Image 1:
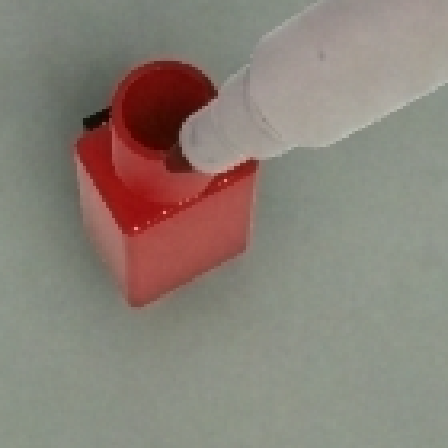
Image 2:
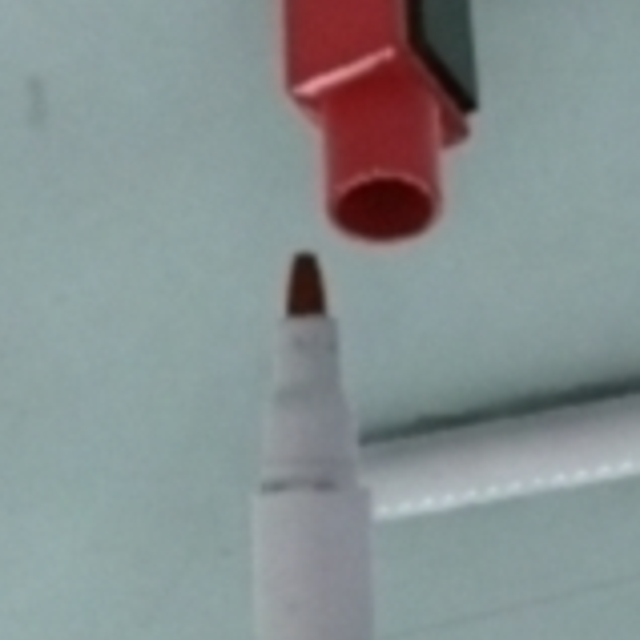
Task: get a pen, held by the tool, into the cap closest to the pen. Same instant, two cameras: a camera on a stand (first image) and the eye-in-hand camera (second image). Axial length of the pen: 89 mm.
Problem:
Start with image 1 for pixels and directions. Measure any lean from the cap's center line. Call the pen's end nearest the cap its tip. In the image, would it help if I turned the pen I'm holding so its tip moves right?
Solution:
Yes

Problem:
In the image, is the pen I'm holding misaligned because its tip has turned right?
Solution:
No

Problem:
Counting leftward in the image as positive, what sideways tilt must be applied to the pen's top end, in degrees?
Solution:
30°

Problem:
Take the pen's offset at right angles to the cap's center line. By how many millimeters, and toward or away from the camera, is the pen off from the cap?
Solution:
6.2 mm toward the camera.

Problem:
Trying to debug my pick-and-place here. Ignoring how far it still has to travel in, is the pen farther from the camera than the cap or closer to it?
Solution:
Closer

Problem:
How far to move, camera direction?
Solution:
6.2 mm away from the camera.
